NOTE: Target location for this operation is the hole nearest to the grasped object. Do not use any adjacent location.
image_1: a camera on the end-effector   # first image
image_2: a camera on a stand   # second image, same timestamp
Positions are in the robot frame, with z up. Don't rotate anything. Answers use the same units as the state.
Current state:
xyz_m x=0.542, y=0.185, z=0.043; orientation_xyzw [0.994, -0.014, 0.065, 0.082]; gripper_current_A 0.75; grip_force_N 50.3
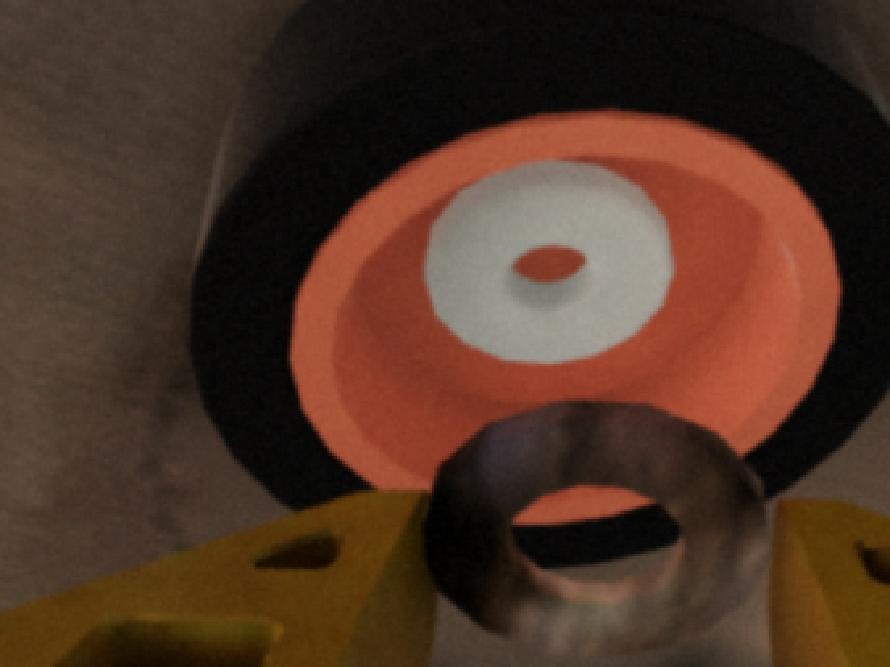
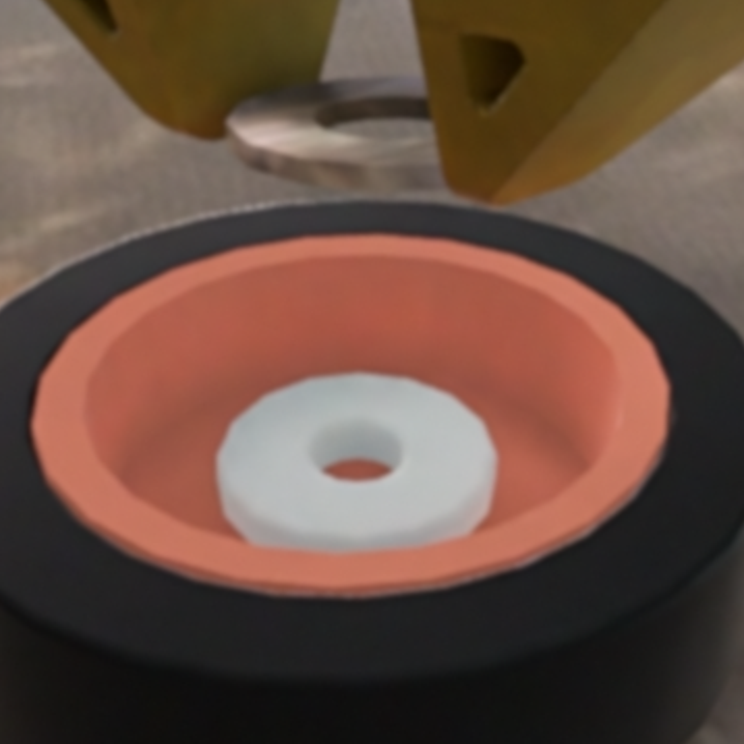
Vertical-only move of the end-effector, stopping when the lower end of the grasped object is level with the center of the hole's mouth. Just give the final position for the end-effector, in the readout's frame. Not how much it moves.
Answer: x=0.542, y=0.185, z=0.022
